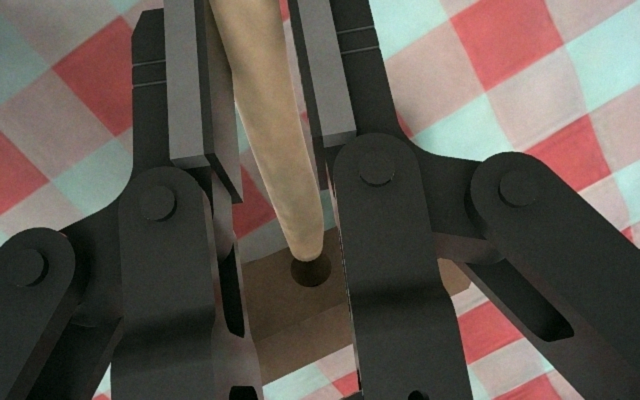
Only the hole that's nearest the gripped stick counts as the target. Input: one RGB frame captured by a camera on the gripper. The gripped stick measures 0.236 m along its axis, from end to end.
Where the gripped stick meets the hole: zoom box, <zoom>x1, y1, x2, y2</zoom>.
<zoom>250, 140, 400, 290</zoom>
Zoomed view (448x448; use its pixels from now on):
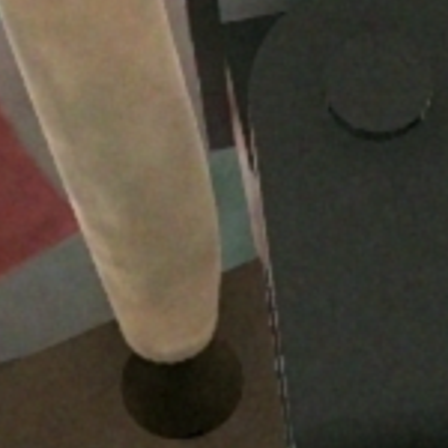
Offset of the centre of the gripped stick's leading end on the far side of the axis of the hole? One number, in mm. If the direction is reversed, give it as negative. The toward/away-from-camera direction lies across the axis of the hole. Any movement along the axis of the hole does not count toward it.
6
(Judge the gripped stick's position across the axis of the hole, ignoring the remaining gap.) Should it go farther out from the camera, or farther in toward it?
Farther in toward the camera, 6 mm.
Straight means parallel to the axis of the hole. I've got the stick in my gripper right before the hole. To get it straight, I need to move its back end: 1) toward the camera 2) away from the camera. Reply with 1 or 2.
2
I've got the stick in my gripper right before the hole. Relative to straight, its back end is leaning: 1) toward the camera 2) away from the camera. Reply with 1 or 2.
1
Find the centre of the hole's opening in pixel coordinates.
[182, 382]
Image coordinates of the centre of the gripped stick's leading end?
[169, 318]
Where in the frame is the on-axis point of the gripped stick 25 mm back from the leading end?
[150, 232]
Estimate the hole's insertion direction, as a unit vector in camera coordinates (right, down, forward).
[0.07, 0.54, 0.84]
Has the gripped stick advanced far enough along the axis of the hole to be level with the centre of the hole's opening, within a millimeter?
No
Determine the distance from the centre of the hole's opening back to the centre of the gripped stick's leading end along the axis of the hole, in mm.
7
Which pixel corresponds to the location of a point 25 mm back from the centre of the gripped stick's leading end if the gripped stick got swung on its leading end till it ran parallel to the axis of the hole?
[150, 217]
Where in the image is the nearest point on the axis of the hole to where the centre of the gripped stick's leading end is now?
[177, 360]
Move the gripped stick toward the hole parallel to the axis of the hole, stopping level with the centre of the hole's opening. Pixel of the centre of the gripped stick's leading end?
[173, 341]
